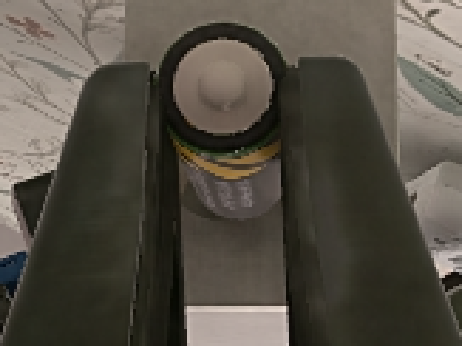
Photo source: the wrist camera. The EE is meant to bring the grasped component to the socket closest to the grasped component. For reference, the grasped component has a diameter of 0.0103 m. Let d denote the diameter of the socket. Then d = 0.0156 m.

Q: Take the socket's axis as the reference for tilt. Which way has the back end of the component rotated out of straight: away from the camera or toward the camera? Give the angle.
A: Toward the camera, 7°

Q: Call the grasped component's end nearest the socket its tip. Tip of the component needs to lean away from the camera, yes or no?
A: No

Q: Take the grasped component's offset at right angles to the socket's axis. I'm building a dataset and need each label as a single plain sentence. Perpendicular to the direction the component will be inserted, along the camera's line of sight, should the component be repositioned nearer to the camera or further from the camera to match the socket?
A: It should be repositioned further from the camera.

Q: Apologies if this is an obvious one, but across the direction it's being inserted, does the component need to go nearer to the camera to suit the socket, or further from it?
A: further

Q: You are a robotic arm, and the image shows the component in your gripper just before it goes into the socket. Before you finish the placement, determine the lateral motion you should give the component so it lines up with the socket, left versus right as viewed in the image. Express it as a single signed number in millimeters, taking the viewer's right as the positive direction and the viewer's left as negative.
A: -0.8 mm
